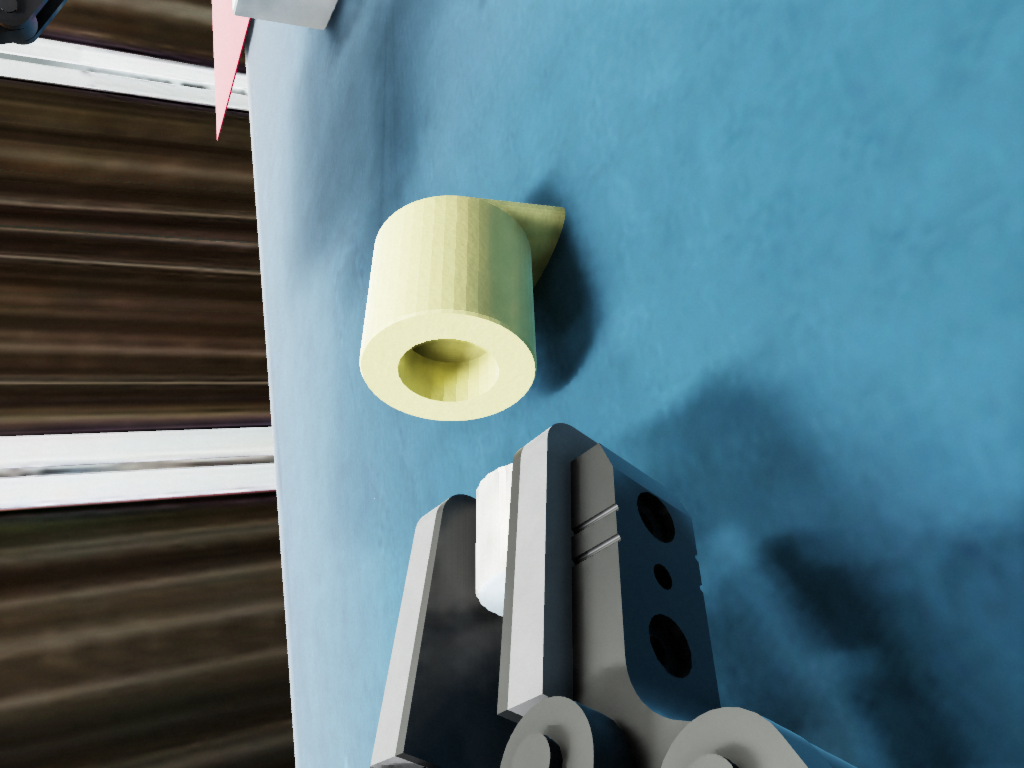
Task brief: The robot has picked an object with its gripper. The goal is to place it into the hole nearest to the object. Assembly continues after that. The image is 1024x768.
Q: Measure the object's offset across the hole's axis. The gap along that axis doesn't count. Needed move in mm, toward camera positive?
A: -14.0 mm

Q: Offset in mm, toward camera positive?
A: 14.0 mm

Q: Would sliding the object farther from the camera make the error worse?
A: No

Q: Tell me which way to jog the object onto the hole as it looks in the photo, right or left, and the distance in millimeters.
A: Left, 13.4 millimeters

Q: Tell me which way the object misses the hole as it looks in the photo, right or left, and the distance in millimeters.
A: Right, 13.4 millimeters

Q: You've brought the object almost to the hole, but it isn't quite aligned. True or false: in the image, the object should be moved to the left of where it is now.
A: True

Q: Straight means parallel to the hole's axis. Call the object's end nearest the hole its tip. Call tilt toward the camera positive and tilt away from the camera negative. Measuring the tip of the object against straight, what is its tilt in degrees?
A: -5.6°

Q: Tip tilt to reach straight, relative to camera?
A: 5.6° toward the camera.

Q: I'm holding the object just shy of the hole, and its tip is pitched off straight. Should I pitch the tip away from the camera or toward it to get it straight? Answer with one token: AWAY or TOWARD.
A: TOWARD
